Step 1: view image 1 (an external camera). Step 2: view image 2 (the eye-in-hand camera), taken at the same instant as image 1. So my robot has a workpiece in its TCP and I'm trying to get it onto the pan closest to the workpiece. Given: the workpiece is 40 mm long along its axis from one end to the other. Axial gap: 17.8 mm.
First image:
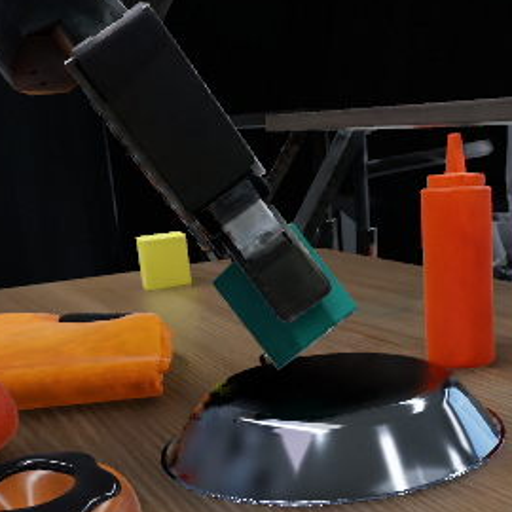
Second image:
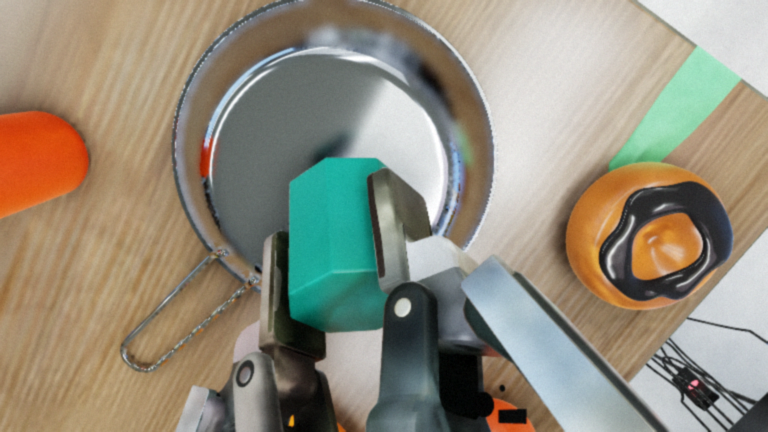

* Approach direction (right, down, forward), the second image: [-0.02, -0.30, 0.95]
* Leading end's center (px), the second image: (347, 196)
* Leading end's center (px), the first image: (317, 339)
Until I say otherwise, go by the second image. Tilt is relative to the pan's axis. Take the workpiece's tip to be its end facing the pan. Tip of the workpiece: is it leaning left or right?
Left.
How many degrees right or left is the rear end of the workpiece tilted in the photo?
6° right.
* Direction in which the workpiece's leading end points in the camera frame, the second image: [-0.12, -0.79, 0.60]
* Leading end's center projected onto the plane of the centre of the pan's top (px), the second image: (350, 184)
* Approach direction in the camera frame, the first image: [0.05, 0.95, 0.30]
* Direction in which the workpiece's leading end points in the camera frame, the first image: [0.61, 0.79, 0.09]
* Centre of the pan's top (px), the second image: (330, 180)
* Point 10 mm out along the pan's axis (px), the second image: (328, 187)
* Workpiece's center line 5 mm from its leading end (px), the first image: (309, 329)
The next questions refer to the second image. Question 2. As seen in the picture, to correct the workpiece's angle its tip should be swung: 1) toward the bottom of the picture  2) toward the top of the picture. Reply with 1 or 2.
1
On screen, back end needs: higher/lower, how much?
Higher, 35°
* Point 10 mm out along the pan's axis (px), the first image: (331, 354)
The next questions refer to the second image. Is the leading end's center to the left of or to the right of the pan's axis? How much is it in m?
0.0072 m right
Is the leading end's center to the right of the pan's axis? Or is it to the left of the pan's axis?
Right
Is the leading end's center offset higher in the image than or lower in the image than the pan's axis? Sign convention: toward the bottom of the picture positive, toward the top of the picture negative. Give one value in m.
0.0014
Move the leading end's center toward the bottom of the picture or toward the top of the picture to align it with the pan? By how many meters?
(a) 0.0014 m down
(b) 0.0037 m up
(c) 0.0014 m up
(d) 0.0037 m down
c
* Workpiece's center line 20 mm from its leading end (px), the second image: (352, 246)
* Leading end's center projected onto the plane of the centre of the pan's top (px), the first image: (321, 384)
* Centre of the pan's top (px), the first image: (333, 379)
